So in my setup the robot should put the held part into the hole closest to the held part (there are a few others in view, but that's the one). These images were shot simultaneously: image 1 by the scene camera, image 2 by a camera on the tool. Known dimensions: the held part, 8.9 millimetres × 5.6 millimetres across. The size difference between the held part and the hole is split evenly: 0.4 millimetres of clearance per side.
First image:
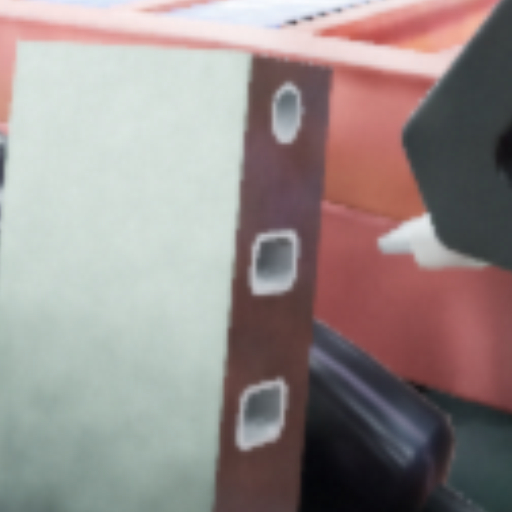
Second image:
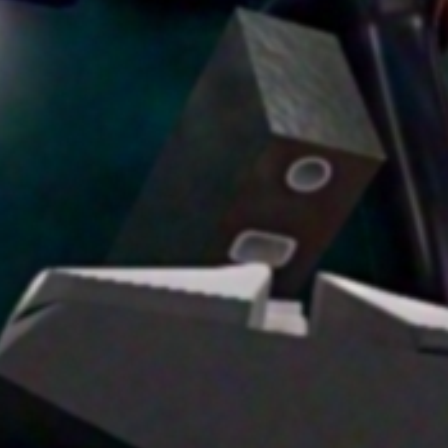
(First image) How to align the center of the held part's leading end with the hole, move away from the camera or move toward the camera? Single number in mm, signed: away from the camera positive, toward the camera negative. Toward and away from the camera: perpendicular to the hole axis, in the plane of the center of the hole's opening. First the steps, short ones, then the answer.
The first image: leading end at [394, 236], hole at [274, 262]
The second image: leading end at [280, 304], hole at [262, 249]
Let g be the gap along the axis, d the offset away from the first image's camera, and s the offset downward in the first image
s ≈ -5.2 mm
In the first image it looks 14.1 mm out along the axis: 0.87 g + 0.49 d + 0.01 s = 14.1
In the second image it looks 0.8 mm across the axis (right is positive): 0.76 d - 0.65 s = 0.8
Solving: g = 18.2 mm, d = -3.4 mm
Answer: 3.4
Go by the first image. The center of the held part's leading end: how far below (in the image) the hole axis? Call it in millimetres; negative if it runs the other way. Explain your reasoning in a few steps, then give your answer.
Leading end at [394, 236], hole at [274, 262]
Gap along the axis ≈ 18.2 mm
Pushed straight in, it lands at [267, 220]
Its miss has a component of 41.0 px up in the image
Scale that way ≈ 7.81 px/mm
Offset = 41.0 / 7.81 = 5.2 mm
Answer: -5.2
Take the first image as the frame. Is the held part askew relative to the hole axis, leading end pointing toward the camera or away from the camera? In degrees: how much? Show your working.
If it were straight, the held part would be seen about 66° from end-on
It's seen about 47° from end-on
Its tail end leans 66 - 47 = 19° toward the camera, so its leading end points away from the camera
Answer: Away, 19°
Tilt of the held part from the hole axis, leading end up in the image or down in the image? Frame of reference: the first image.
Down
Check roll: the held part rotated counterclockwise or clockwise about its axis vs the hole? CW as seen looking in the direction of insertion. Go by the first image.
Counterclockwise
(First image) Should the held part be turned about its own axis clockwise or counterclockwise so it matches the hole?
Clockwise
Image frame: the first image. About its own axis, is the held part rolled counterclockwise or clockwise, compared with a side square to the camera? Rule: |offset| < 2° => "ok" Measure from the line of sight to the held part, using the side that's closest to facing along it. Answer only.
Counterclockwise
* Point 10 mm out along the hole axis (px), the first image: [342, 272]
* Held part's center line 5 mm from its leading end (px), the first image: [425, 235]
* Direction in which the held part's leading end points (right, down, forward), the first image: [-0.67, 0.13, 0.73]
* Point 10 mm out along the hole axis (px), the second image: [273, 291]
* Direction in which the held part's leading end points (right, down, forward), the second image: [0.03, -0.32, 0.95]
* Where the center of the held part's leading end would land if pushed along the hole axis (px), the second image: [261, 225]
